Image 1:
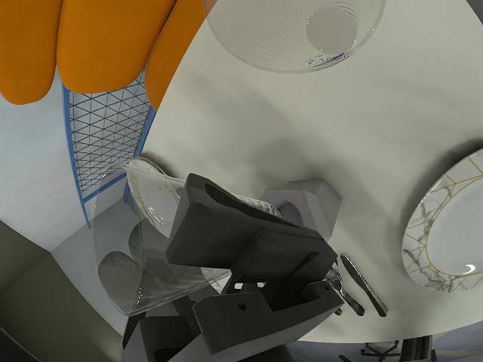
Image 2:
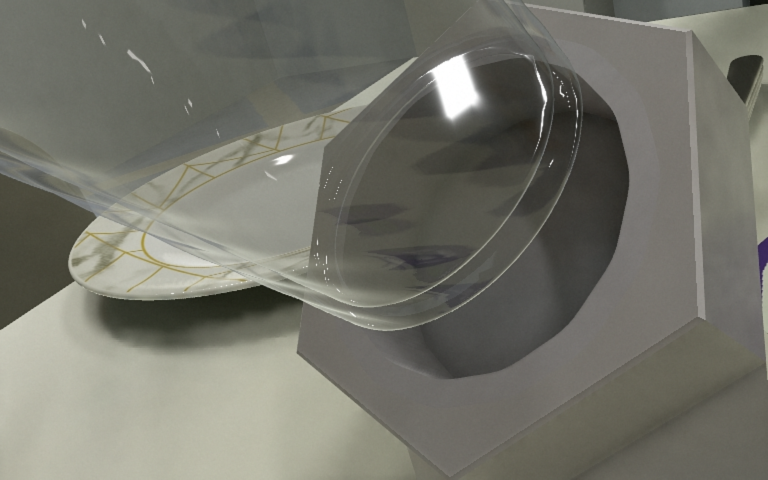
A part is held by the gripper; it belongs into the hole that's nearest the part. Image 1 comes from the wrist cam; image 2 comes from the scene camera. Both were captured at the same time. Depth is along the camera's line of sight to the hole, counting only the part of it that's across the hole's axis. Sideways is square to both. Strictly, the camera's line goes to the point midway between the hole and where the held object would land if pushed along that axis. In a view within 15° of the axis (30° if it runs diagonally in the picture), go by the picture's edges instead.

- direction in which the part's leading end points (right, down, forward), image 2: [0.69, 0.46, 0.56]
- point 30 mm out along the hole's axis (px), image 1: (258, 227)

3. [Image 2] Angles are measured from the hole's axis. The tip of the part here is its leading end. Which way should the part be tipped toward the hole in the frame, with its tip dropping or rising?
rising

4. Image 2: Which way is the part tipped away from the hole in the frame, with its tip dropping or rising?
dropping

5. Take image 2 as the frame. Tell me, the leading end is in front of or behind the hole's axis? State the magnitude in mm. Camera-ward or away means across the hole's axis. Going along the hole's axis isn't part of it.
in front, 7.6 mm

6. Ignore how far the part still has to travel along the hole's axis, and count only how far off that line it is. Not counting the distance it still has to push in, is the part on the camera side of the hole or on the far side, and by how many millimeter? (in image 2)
On the camera side, 7.6 mm.
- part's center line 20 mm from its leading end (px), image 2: (356, 113)
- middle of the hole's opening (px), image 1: (276, 229)
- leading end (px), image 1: (259, 228)
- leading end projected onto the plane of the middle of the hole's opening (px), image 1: (270, 229)
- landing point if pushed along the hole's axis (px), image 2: (499, 216)
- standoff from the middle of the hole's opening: 19.1 mm
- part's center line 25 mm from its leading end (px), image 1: (245, 230)
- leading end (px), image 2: (439, 178)
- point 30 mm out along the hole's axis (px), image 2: (365, 150)
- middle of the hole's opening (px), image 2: (466, 211)

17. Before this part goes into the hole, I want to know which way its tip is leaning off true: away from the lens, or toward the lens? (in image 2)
Toward the lens
